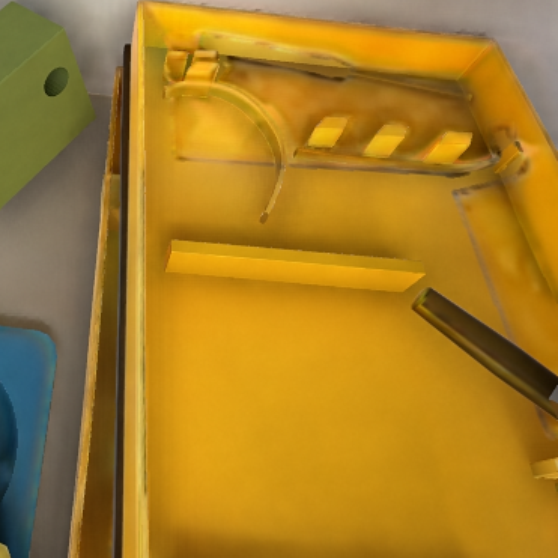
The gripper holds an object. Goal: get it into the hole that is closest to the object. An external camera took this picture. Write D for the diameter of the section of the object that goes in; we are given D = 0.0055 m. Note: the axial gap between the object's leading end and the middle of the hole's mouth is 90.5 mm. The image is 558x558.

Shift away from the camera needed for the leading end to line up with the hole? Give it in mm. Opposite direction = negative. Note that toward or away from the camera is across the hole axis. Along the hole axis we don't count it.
6
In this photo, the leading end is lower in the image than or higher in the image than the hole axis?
higher
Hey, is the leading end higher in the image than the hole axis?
yes
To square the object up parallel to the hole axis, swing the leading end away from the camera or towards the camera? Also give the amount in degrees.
13 degrees away
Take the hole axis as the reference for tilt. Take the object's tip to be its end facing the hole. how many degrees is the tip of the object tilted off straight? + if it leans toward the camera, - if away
+13°
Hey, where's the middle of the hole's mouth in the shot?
[56, 82]
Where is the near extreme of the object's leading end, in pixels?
[421, 298]
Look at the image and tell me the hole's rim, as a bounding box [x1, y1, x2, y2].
[43, 66, 68, 96]
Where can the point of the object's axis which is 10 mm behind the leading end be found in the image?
[482, 343]
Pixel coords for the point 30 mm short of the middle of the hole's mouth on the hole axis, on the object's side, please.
[142, 135]
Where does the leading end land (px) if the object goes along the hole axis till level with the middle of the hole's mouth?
[46, 70]
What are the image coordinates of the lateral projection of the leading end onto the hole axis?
[416, 303]
